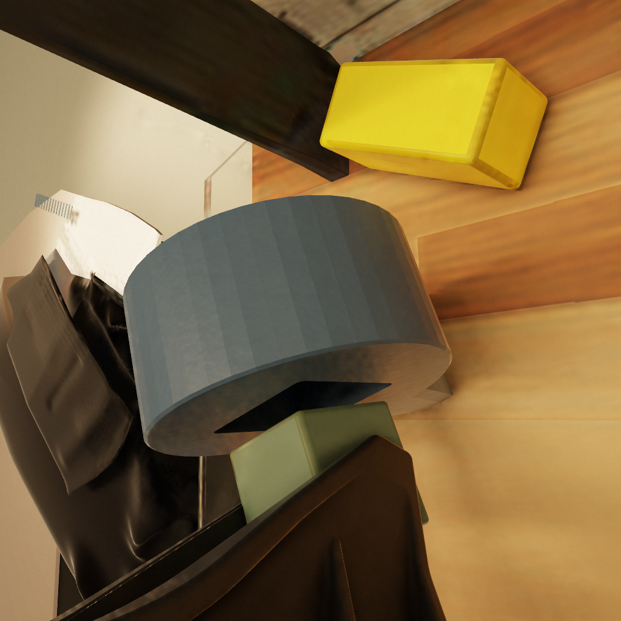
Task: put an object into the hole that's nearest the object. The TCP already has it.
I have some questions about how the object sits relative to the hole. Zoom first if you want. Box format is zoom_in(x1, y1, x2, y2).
zoom_in(220, 311, 530, 621)
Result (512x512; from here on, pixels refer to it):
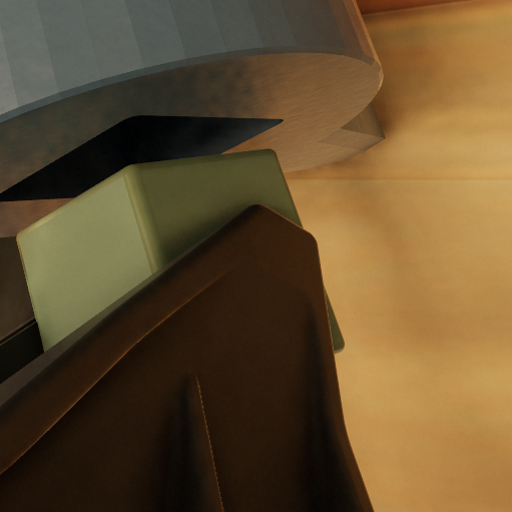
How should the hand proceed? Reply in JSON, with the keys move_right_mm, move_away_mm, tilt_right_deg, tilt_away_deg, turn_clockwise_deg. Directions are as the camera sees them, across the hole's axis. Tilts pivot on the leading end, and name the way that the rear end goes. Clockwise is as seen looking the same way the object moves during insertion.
{"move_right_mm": 0.2, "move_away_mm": -1.8, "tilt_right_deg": -2, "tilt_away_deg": -2, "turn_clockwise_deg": 5}
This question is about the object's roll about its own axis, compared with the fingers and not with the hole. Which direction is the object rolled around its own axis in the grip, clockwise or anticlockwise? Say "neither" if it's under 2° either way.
Anticlockwise
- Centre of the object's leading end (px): (144, 189)
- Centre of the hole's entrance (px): (137, 160)
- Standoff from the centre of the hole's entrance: 3.9 mm
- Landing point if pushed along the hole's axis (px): (137, 163)
